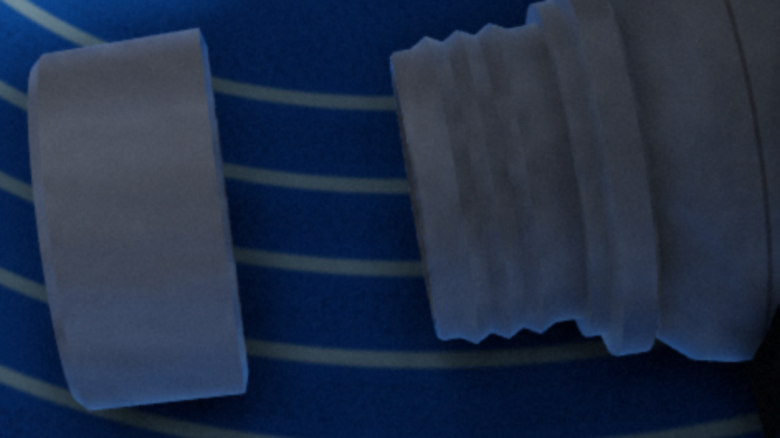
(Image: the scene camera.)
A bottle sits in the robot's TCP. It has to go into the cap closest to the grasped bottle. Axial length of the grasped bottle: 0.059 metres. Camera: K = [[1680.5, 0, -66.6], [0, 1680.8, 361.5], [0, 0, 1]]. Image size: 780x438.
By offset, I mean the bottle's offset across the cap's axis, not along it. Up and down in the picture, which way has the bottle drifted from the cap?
Down
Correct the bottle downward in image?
No
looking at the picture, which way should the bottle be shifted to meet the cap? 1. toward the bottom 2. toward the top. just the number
2
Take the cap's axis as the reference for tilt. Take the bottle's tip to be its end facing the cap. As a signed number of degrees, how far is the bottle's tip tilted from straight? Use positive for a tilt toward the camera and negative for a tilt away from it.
-4°
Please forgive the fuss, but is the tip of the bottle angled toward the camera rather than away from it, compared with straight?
No
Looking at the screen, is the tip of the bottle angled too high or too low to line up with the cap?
Too low
